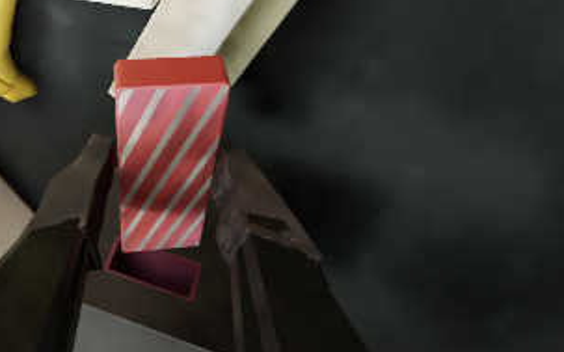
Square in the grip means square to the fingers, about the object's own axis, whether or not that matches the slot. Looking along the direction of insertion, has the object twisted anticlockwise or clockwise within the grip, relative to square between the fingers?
anticlockwise
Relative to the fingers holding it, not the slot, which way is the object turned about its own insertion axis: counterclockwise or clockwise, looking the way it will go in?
Counterclockwise
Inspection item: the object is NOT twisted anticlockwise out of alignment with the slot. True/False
False
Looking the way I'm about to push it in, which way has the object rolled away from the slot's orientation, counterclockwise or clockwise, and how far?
Counterclockwise, 22.7°.
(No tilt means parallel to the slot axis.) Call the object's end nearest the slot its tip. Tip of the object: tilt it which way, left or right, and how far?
3.7° to the left
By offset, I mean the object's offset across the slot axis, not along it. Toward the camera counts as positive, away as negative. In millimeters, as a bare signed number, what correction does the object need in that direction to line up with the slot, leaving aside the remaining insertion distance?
-4
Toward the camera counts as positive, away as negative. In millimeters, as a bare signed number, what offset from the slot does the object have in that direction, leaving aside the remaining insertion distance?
4
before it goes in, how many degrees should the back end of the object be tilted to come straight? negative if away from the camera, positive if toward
-14.4°
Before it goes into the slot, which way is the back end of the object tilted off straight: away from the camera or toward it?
The back end is tilted 14.4° toward the camera.
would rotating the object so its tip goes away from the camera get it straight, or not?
no
